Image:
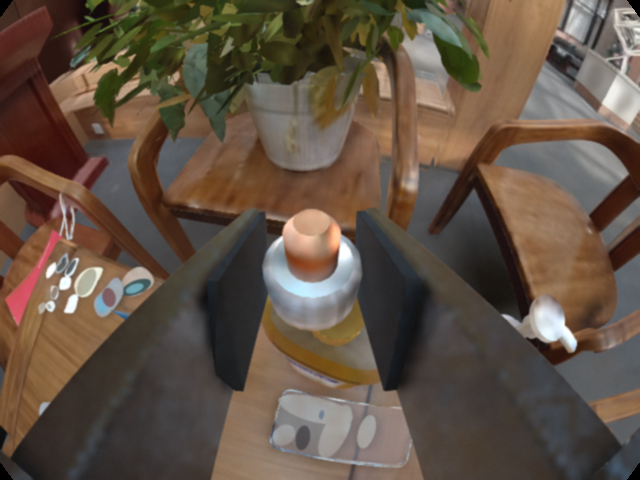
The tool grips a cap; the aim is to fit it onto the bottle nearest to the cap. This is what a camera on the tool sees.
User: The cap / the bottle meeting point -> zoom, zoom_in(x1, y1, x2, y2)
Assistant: zoom_in(230, 200, 400, 370)
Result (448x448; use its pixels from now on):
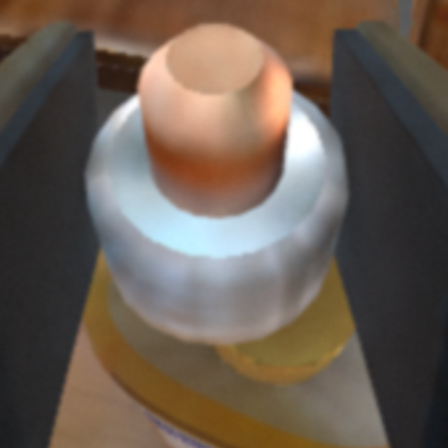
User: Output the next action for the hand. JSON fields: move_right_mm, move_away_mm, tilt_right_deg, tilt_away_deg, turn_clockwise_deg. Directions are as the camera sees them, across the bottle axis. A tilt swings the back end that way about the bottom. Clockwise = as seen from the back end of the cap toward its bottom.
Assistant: {"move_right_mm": 10.3, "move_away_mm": -1.4, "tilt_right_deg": 1, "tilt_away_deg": -7, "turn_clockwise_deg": 0}
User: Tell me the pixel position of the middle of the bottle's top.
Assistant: [285, 287]
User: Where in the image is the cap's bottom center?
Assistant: [219, 238]
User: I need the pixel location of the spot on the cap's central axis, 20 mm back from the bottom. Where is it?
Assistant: [216, 154]
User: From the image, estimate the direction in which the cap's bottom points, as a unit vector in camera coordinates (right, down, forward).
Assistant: [-0.01, 0.63, 0.78]
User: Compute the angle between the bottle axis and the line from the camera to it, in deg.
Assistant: 18.2°
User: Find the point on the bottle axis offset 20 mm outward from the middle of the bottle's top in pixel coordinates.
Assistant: [297, 240]
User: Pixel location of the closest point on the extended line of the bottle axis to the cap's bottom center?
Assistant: [293, 255]
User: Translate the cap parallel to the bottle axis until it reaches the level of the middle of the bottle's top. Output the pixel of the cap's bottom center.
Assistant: [220, 272]
